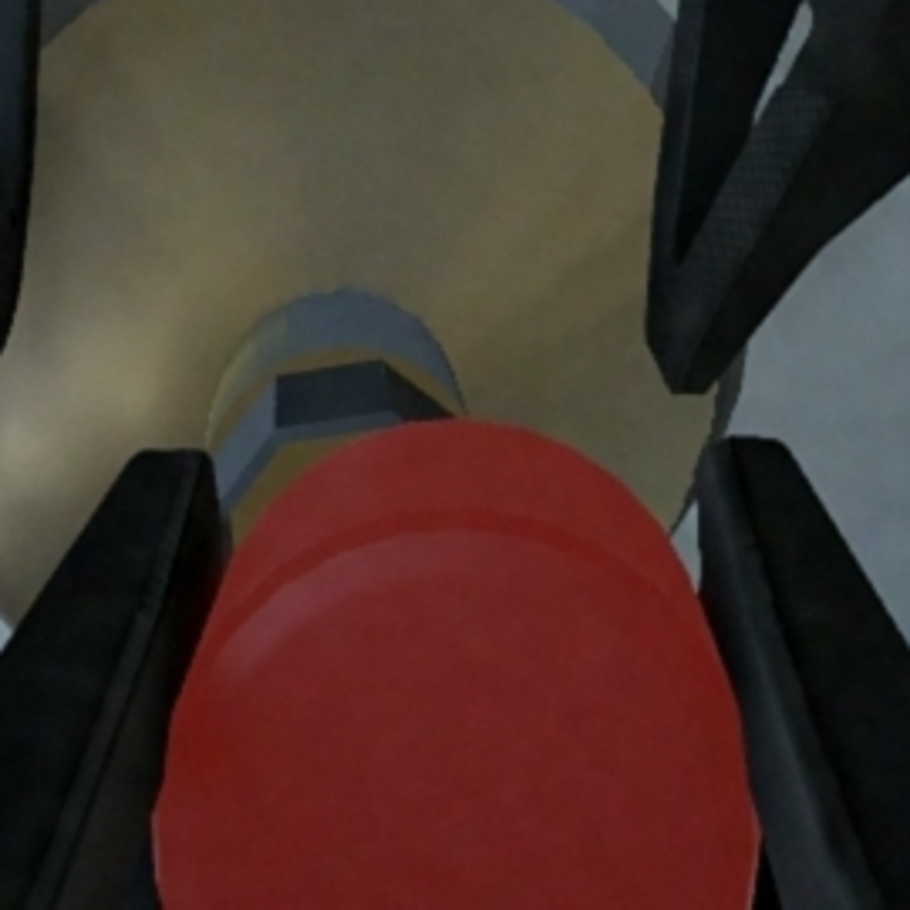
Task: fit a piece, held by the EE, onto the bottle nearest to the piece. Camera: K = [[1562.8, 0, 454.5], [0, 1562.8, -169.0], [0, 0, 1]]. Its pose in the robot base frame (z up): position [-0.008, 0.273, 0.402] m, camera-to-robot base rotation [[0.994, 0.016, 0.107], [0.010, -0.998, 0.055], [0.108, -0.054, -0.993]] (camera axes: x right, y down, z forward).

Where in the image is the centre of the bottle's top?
[350, 563]
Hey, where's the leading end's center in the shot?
[456, 665]
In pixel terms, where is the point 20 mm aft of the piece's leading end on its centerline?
[455, 843]
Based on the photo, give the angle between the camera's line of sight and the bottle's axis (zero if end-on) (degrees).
22°
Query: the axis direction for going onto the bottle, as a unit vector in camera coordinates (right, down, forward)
[-0.11, 0.05, 0.99]
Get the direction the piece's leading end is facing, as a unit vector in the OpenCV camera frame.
[0.00, 0.08, 1.00]
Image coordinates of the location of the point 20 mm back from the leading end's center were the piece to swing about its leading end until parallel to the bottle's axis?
[499, 851]
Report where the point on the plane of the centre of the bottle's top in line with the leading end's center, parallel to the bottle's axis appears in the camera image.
[410, 464]
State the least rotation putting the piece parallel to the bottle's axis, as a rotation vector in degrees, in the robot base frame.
[1, 6, 0]
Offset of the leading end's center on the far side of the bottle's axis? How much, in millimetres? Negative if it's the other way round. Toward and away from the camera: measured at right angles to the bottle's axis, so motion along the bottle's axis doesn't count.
-7.2
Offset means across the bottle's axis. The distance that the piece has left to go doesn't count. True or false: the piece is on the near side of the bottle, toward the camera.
True
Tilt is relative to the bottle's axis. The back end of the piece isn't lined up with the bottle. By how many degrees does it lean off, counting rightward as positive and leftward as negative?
-6°
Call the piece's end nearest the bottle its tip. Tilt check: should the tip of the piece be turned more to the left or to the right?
left
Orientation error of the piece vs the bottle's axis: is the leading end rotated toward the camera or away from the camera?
away
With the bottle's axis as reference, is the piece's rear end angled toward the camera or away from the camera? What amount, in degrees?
toward, 2°
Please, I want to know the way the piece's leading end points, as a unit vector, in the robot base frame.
[0.11, -0.02, -0.99]
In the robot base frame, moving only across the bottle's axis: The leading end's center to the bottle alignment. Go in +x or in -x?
-x
